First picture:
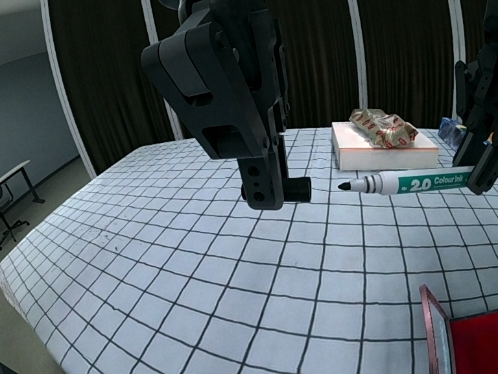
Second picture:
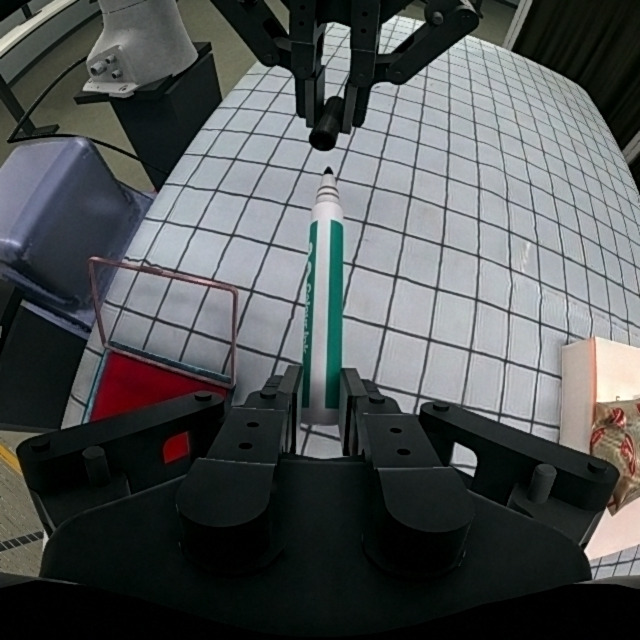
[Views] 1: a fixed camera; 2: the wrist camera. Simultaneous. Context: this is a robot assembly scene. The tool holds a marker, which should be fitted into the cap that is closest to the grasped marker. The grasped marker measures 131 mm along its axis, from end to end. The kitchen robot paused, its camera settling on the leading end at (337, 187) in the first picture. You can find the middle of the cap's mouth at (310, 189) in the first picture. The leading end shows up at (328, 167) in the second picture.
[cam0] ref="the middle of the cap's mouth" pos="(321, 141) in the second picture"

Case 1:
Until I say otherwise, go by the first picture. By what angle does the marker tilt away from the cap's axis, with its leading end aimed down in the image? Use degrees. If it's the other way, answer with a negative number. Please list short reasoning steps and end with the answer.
Leading end at (337, 187)
50 mm back along its center line: (404, 181)
If it were straight, that would be at (410, 185)
The difference has a component of 4.4 px up in the image
At about 1.51 px/mm, that's 4.4 / 1.51 = 2.9 mm
Its rear end leans asin(2.9 / 50) = 3° that way, so its leading end points down in the image
Answer: 3
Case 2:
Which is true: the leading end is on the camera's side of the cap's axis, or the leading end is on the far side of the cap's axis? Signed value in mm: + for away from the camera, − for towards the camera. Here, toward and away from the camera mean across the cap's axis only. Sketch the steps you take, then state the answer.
The first picture: leading end at (337, 187), cap at (310, 189)
The second picture: leading end at (328, 167), cap at (321, 141)
Let g be the gap along the axis, d the offset away from the first picture's camera, and s the offset downward in the first picture
s ≈ -1.5 mm
In the first picture it looks 18.0 mm out along the axis: 1.0 g + 0.08 d = 18.0
In the second picture it looks 8.4 mm across the axis (right is positive): 0.94 d - 0.33 s = 8.4
Solving: g = 17.3 mm, d = 8.4 mm
Answer: 8.4
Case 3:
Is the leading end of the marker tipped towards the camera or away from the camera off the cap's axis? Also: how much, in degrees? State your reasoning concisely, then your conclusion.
If it were straight, the marker would be seen about 92° from end-on
It's seen about 103° from end-on
Its rear end leans 103 - 92 = 11° away from the camera, so its leading end points towards the camera
Answer: 11° towards
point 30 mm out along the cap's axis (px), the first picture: (358, 189)
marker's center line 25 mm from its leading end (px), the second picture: (327, 202)
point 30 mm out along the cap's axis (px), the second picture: (309, 176)
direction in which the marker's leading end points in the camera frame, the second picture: [0.04, -0.96, 0.29]
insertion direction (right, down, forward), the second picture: [0.22, -0.92, 0.33]
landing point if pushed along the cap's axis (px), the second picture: (334, 148)
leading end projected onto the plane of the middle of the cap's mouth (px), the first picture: (311, 187)
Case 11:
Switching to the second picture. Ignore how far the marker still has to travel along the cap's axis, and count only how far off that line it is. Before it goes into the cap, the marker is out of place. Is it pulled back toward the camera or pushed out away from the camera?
Pushed out
